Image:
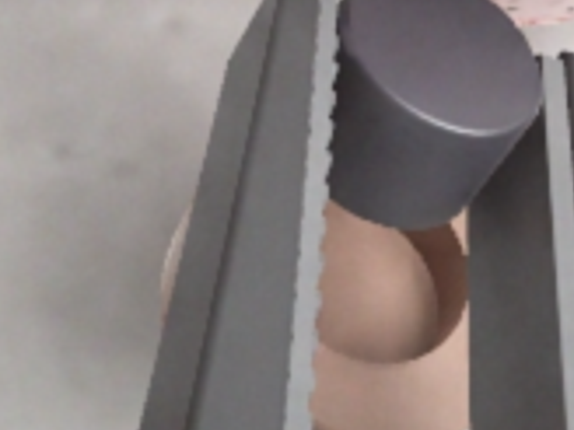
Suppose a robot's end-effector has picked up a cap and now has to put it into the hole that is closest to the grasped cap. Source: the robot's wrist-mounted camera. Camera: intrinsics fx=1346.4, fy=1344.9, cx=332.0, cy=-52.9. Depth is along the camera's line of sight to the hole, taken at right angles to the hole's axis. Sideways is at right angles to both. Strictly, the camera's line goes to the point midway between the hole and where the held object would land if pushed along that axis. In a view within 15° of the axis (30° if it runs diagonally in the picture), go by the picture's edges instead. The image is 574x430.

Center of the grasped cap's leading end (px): (379, 141)
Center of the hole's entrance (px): (368, 259)
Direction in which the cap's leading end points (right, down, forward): [-0.39, 0.69, 0.61]
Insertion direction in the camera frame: [-0.32, 0.62, 0.71]
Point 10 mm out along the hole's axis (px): (394, 224)
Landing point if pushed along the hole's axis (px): (313, 241)
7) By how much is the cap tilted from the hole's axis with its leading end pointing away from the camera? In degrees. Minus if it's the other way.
-8
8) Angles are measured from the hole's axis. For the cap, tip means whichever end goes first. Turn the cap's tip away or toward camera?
away
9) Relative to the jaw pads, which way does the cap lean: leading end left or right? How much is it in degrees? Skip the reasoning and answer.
0 degrees
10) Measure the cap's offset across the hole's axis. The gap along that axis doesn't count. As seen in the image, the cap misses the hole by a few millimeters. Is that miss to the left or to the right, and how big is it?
To the left, 7.5 mm
